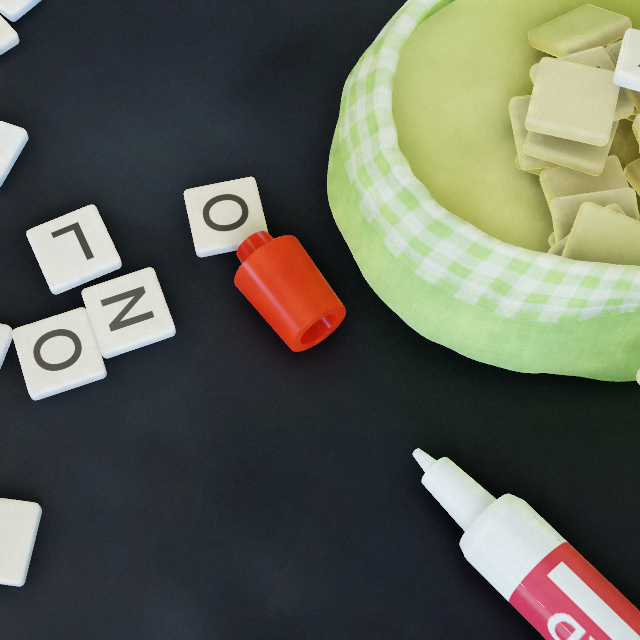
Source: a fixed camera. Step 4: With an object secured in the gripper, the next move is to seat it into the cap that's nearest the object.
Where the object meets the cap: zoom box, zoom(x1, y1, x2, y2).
zoom(180, 250, 570, 640)
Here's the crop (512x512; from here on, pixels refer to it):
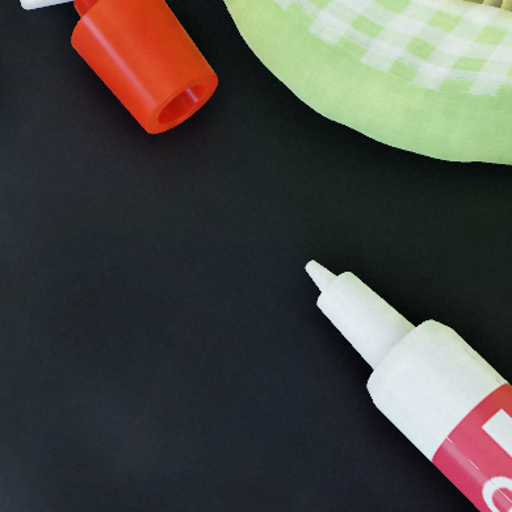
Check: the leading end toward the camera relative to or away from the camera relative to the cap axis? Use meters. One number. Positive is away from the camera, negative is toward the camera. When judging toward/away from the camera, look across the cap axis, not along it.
0.0007
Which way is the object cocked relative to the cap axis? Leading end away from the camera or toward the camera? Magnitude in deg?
Away, 4 degrees
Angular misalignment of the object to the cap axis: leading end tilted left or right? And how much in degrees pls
Left, 7 degrees
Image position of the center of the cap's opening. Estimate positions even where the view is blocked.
(182, 104)
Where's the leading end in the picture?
(308, 263)
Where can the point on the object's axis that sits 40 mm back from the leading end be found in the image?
(479, 431)
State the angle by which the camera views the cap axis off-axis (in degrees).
70 degrees
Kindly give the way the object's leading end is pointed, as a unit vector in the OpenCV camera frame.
[-0.66, -0.63, 0.41]
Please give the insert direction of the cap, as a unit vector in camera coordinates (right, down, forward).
[-0.58, -0.74, 0.34]
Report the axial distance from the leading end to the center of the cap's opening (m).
0.0369 m
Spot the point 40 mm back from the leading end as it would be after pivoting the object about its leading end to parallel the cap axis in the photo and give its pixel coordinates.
(457, 453)
